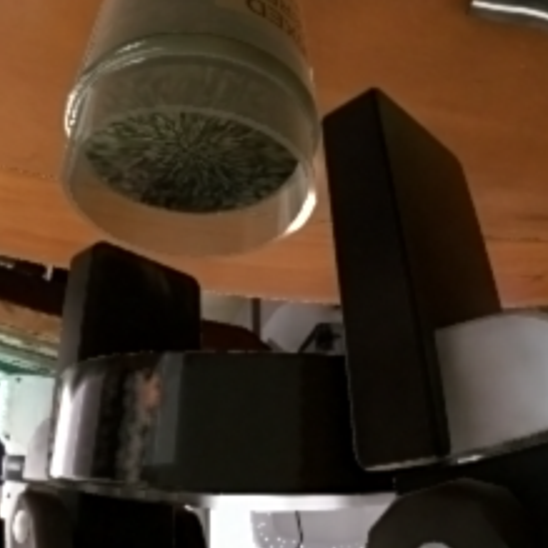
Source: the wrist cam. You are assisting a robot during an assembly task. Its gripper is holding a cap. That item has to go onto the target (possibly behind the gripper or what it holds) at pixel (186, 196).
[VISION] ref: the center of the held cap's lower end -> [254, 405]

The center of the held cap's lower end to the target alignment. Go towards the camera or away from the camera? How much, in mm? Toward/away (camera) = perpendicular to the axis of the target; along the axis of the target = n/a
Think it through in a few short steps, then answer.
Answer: Leading end at [254, 405], target at [186, 196]
Gap along the axis ≈ 34.0 mm
Pushed straight on, it lands at [251, 181]
Its miss has a component of 17.4 px towards the camera
Scale that way ≈ 3.9 px/mm
Offset = 17.4 / 3.9 = 4.5 mm
Answer: Away, 4.5 mm

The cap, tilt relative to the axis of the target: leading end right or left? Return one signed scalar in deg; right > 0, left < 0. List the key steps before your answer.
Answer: Leading end at [254, 405]
10 mm back along its center line: [252, 486]
If it were straight, that would be at [256, 485]
The difference has a component of 3.5 px left
At about 9.15 px/mm, that's 3.5 / 9.15 = 0.4 mm
Its rear end leans asin(0.4 / 10) = 2° that way, so its leading end points right
Answer: +2

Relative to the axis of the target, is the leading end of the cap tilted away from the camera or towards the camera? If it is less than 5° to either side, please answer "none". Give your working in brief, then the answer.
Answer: If it were straight, the cap would be seen about 75° from end-on
It's seen about 78° from end-on
Its rear end leans 78 - 75 = 3° away from the camera, so its leading end points towards the camera
Answer: none

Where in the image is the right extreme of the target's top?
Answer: [315, 200]

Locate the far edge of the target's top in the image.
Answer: [189, 260]

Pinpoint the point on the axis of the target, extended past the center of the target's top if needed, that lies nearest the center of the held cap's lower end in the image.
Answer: [172, 411]
